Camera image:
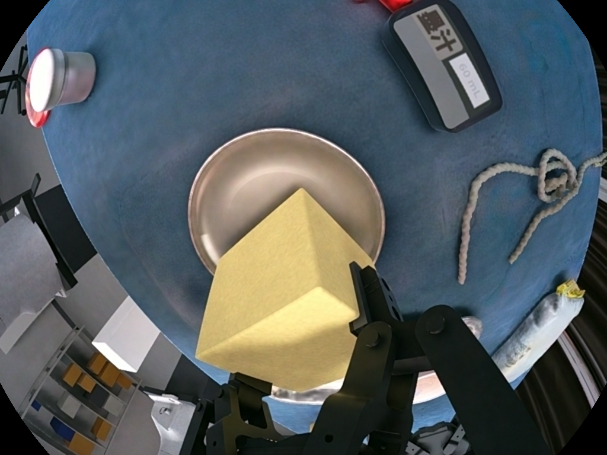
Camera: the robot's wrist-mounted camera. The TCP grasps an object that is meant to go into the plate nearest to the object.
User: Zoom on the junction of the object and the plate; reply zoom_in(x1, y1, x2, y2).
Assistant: zoom_in(170, 0, 530, 360)
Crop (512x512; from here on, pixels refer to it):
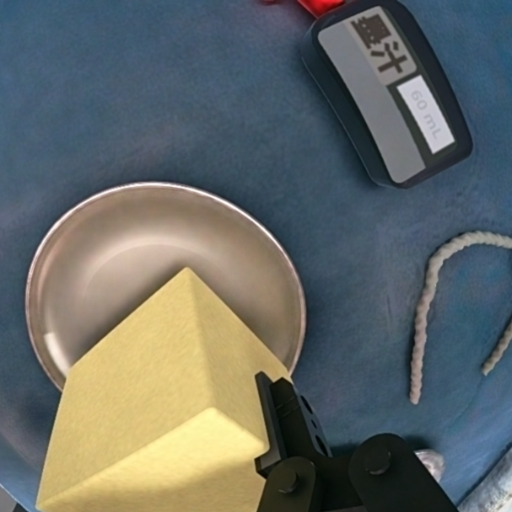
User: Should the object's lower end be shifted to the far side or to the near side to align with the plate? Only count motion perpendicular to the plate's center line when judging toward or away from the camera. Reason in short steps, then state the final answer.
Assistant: Leading end at [180, 369], plate at [155, 337]
Gap along the axis ≈ 11.1 mm
Pushed straight in, it lands at [182, 356]
Its miss has a component of 10.6 px to the far side
Scale that way ≈ 1.84 px/mm
Offset = 10.6 / 1.84 = 5.8 mm
Answer: near side
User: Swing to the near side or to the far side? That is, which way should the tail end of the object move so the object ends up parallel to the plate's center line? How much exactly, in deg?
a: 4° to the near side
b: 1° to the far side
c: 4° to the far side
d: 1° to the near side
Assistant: a
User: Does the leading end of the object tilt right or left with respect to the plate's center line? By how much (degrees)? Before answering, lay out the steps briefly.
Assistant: Leading end at [180, 369]
50 mm back along its center line: [189, 468]
If it were straight, that would be at [163, 458]
The difference has a component of 28.6 px right
At about 3.07 px/mm, that's 28.6 / 3.07 = 9.3 mm
Its tail end leans asin(9.3 / 50) = 11° that way, so its leading end points left
Answer: left, 11°
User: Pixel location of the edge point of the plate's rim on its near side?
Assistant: [192, 191]
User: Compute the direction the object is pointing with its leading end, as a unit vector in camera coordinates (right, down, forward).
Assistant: [-0.08, -0.55, 0.83]
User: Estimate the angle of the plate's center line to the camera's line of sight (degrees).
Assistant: 32°
